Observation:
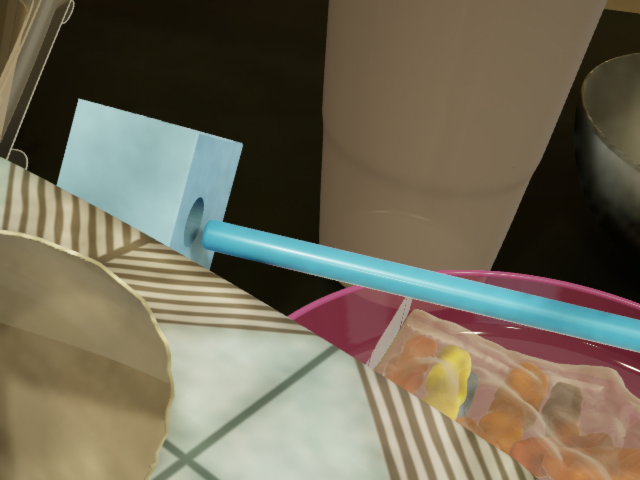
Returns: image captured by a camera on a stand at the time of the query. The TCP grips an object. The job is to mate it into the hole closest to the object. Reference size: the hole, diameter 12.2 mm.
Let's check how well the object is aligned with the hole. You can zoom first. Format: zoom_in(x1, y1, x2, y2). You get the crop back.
zoom_in(140, 110, 320, 290)
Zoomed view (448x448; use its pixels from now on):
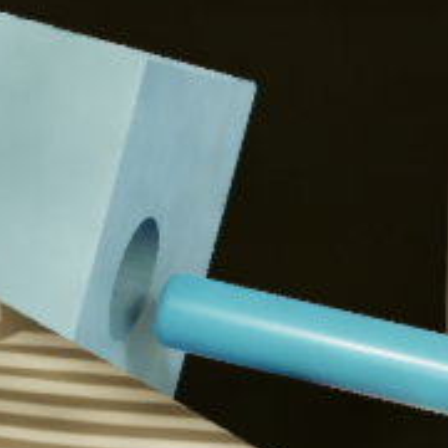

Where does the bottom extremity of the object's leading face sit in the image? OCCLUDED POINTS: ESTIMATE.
x=152, y=344

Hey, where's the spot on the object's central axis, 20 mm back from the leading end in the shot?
x=366, y=355

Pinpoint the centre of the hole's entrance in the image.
x=134, y=279

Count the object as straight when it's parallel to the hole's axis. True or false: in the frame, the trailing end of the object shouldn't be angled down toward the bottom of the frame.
False

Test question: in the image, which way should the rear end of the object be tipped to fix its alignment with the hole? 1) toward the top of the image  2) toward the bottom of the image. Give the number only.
2

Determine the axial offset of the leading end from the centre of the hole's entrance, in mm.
3 mm

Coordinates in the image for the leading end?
x=161, y=307

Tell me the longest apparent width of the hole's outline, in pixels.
129 px

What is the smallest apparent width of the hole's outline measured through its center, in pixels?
36 px

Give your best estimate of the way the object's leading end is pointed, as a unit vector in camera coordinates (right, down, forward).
[-0.97, -0.23, 0.08]
